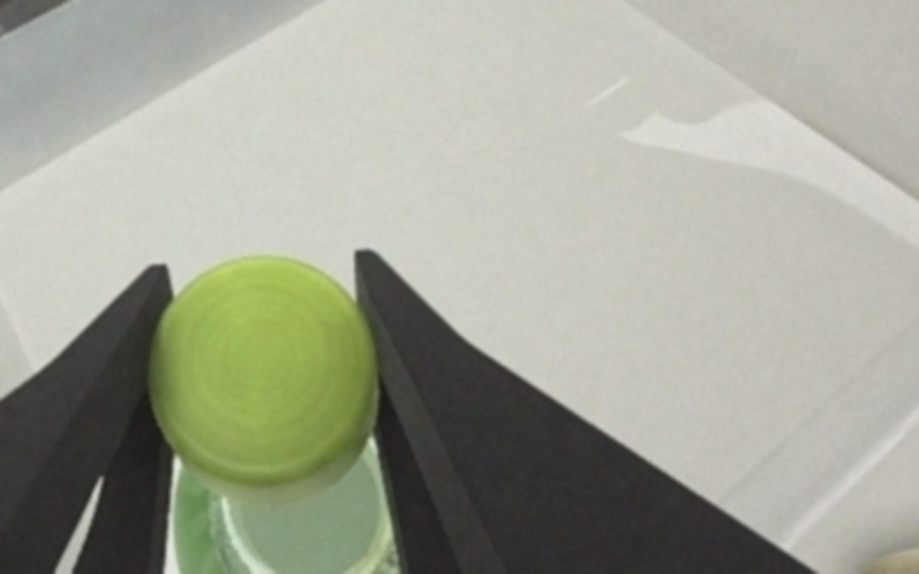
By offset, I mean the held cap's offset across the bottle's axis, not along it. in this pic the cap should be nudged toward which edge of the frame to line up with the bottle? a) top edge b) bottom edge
b
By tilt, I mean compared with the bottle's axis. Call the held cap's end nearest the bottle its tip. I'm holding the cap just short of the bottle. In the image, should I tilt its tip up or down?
Up
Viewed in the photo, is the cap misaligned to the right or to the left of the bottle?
Left
